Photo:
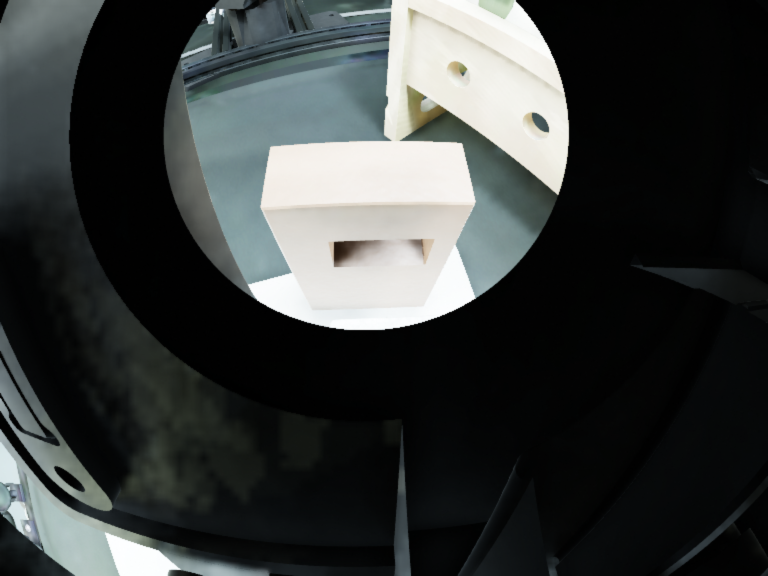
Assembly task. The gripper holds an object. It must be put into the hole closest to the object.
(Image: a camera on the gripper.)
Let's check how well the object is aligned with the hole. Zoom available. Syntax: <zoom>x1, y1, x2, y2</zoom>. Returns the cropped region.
<zoom>290, 190, 470, 370</zoom>
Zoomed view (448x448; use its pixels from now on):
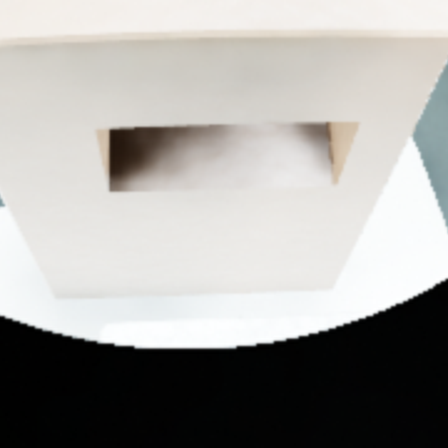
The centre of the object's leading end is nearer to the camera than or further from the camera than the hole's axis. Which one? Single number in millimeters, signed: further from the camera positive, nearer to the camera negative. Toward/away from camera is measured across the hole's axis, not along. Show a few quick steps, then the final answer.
Leading end at (238, 335), hole at (225, 159)
Gap along the axis ≈ 28.8 mm
Pushed straight in, it lands at (228, 149)
Its miss has a component of 9.8 px nearer to the camera
Scale that way ≈ 2.89 px/mm
Offset = 9.8 / 2.89 = 3.4 mm
=> -3.4
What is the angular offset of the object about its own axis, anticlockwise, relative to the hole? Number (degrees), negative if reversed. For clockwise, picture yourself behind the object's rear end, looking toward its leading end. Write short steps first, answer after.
Across its leading end, its midline runs from (109, 341) to (366, 329)
Matched to the hole, that would run from (108, 340) to (366, 329)
So it's rolled about 2° anticlockwise
=> +2
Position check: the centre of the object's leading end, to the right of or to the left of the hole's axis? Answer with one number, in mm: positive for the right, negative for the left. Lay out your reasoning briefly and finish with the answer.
Leading end at (238, 335), hole at (225, 159)
Gap along the axis ≈ 28.8 mm
Pushed straight in, it lands at (228, 149)
Its miss has a component of 3.0 px to the right
Scale that way ≈ 6.58 px/mm
Offset = 3.0 / 6.58 = 0.5 mm
=> +0.5
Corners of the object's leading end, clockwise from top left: (99, 322), (380, 308), (355, 346), (117, 357)
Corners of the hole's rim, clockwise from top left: (94, 128), (360, 121), (336, 186), (108, 193)
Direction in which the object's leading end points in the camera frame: [-0.05, -0.94, 0.34]
